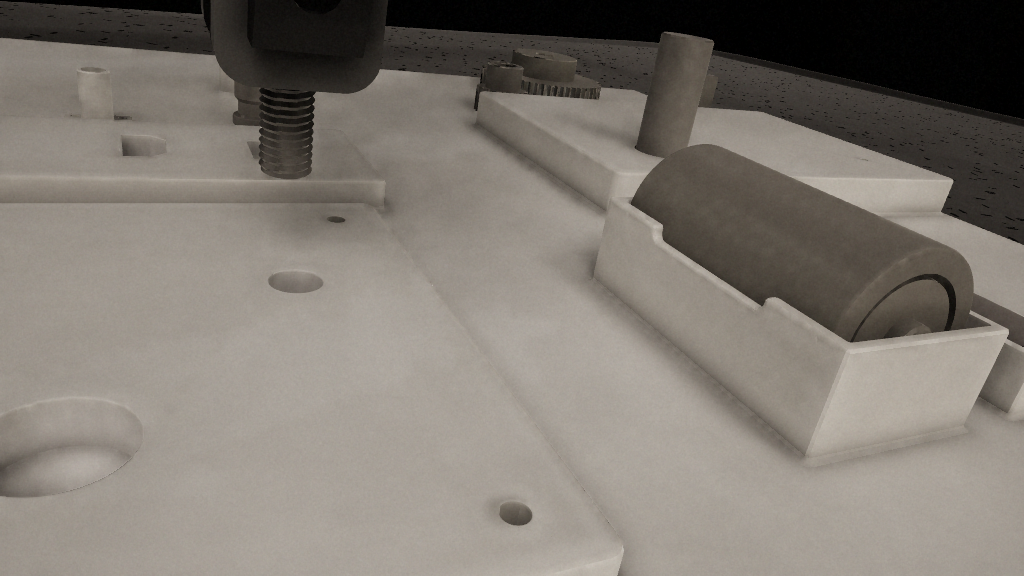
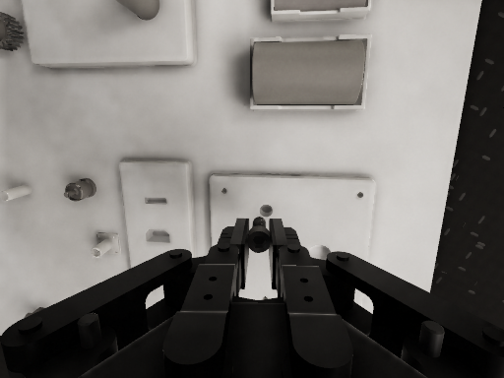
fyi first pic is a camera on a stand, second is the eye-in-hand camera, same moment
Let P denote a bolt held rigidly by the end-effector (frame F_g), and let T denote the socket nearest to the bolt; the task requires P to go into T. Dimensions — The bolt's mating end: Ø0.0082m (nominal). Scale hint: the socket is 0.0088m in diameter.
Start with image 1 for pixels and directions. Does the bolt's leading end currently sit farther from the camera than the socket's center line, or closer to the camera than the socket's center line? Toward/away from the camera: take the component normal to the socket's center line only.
Farther
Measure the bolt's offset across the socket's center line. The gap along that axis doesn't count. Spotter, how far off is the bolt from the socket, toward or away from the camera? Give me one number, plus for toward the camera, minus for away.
-3 mm
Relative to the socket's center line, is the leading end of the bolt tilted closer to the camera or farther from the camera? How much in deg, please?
Farther, 5°
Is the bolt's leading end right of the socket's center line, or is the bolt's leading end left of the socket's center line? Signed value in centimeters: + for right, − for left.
-0.2
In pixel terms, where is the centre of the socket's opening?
[296, 280]
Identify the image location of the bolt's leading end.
[285, 169]
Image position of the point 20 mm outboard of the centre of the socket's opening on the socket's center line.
[299, 167]
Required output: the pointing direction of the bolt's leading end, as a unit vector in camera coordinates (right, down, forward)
[-0.18, 0.86, 0.48]
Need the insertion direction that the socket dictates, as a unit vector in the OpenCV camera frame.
[-0.15, 0.90, 0.41]
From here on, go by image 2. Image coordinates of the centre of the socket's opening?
[265, 210]
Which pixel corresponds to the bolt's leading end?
[259, 222]
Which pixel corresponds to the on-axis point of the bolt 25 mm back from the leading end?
[259, 239]
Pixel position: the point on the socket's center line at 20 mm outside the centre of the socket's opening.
[263, 221]
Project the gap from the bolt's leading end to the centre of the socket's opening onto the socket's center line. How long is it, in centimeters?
1.9 cm
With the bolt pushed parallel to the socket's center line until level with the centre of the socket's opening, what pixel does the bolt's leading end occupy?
[261, 212]
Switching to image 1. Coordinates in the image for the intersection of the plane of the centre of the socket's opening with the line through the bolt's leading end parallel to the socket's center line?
[283, 274]
